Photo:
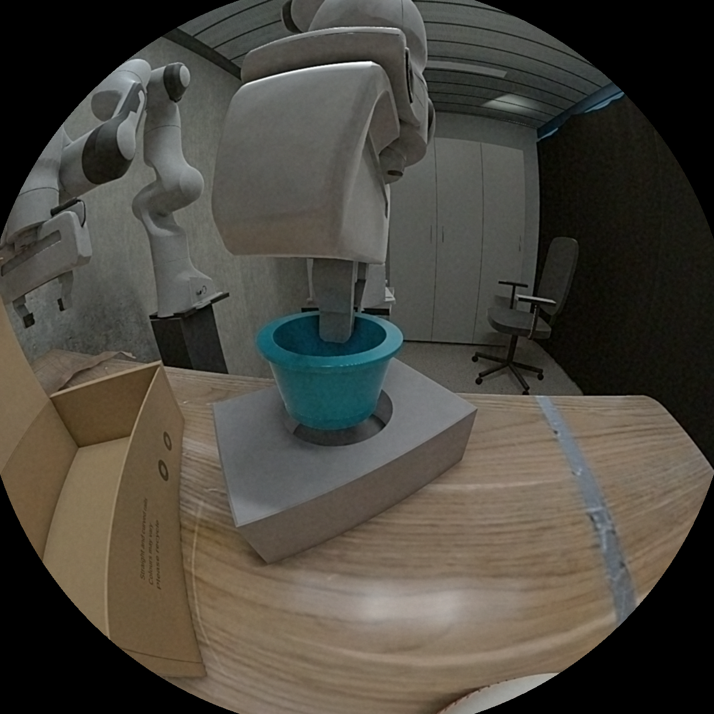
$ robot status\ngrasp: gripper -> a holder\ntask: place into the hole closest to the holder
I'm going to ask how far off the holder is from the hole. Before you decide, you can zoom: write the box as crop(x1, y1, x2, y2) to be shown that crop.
crop(210, 230, 440, 460)
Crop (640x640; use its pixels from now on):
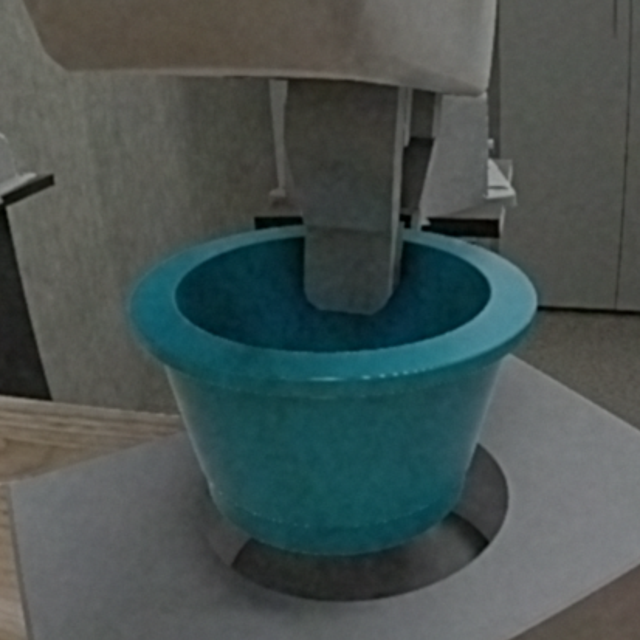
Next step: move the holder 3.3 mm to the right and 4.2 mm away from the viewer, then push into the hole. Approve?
Not yet. That move goes the wrong way. Tilt the holder's top 3.5° to the left, pivoting on its leading end. Move the holder 3.3 mm to the right and 4.2 mm toward the viewer. Then guide it straight in.
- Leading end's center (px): (336, 468)
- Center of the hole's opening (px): (354, 491)
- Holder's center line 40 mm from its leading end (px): (332, 293)
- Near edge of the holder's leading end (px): (343, 555)
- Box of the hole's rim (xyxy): [202, 412, 508, 601]
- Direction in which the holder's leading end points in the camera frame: [-0.03, 0.89, 0.45]
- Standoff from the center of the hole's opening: 3.2 mm
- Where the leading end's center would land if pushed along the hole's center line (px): (337, 481)
